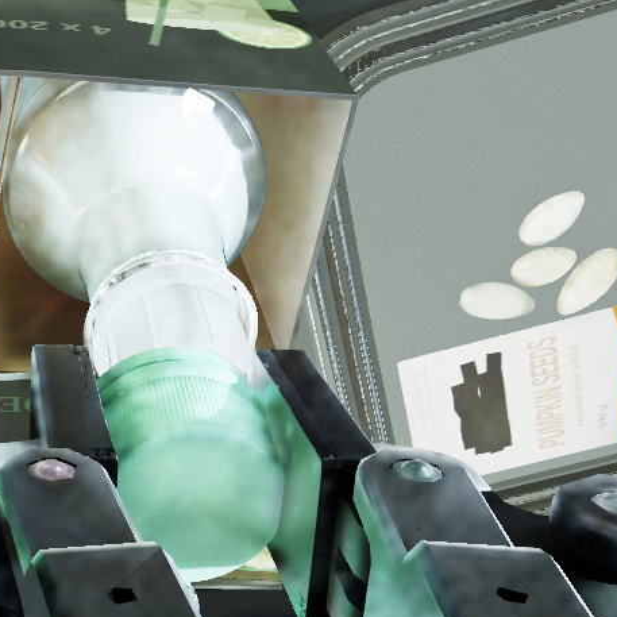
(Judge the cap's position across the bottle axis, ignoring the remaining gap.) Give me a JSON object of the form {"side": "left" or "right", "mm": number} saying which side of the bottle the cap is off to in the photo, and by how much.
{"side": "left", "mm": 3.5}

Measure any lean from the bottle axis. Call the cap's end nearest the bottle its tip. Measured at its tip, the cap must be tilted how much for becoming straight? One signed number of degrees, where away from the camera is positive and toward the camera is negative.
-2°

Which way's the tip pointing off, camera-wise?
Away from the camera.
